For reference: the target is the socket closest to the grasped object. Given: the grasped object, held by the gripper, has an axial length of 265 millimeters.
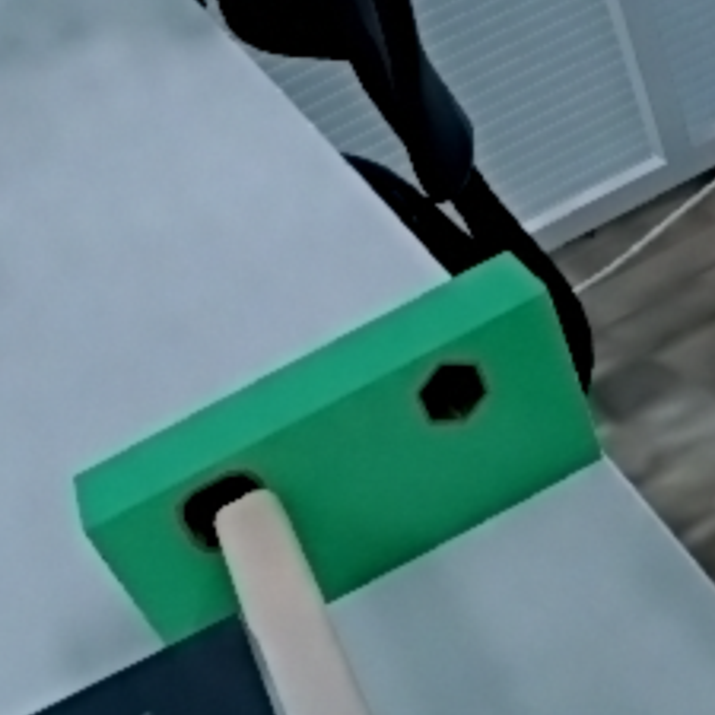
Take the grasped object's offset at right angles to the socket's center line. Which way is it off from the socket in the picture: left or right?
Right
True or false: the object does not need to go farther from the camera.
True
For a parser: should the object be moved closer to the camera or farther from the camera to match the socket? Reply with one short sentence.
It should be moved closer to the camera.
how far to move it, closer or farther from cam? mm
closer, 3 mm
